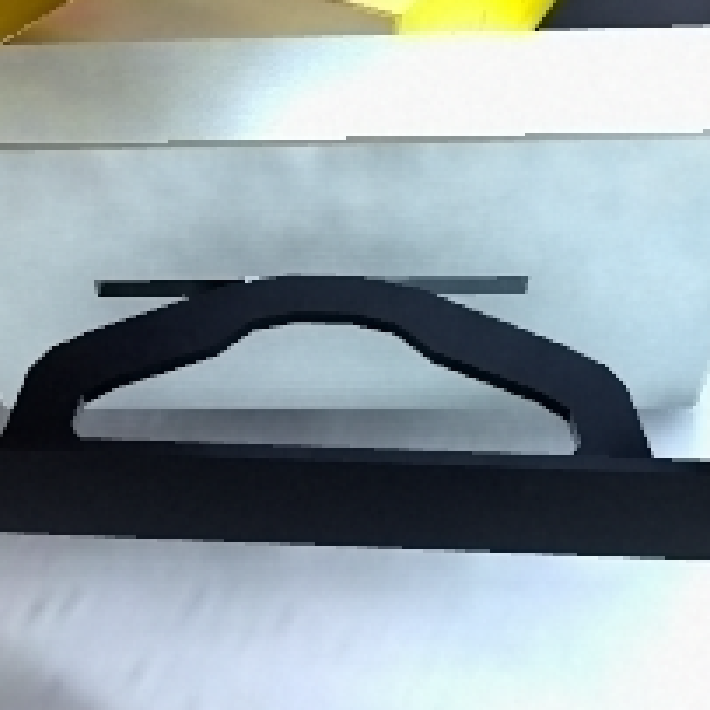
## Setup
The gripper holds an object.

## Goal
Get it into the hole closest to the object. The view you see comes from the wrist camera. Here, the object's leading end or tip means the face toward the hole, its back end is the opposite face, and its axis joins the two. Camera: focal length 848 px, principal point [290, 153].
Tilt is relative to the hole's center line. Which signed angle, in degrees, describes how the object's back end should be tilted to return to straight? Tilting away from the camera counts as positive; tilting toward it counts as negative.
+5°
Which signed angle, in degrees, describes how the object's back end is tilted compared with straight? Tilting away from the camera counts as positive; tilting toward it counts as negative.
-5°
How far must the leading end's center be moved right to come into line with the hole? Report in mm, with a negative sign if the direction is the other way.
-1.8
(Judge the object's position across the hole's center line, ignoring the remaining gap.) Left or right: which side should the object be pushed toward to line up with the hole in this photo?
left
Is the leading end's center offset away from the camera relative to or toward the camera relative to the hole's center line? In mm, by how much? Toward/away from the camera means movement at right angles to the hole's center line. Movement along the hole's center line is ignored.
Toward, 14.1 mm
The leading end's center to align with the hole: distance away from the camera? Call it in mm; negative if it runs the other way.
+14.1
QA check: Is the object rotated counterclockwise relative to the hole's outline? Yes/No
No
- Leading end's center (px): [325, 281]
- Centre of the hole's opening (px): [308, 287]
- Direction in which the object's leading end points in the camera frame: [0.05, -0.53, 0.85]
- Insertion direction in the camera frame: [0.03, -0.60, 0.80]
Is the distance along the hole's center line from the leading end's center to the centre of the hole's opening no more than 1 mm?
No
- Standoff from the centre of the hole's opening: 12.8 mm
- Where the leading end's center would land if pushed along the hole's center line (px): [325, 196]
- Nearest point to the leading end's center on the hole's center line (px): [306, 373]
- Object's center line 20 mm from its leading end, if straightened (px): [324, 464]
